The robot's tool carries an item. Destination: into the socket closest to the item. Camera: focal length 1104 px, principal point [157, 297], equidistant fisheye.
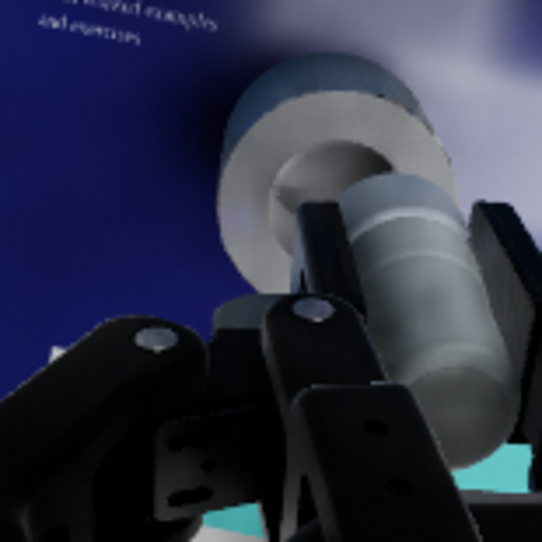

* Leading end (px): [390, 242]
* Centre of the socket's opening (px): [338, 208]
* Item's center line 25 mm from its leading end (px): [416, 315]
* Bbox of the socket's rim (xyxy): [267, 140, 407, 273]
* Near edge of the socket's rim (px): [321, 142]
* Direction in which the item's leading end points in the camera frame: [0.04, -0.46, 0.88]
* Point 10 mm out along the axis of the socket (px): [341, 226]
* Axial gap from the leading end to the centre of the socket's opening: 24.5 mm
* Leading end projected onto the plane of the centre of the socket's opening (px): [377, 195]
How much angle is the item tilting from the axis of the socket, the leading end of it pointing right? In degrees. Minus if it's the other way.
-2
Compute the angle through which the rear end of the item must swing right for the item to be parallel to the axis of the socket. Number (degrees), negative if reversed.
-2
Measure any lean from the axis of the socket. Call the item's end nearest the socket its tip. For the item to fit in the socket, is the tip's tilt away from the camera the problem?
No
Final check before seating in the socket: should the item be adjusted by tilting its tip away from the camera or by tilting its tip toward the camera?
It should be adjusted by tilting its tip 5° away from the camera.
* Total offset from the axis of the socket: 7.6 mm
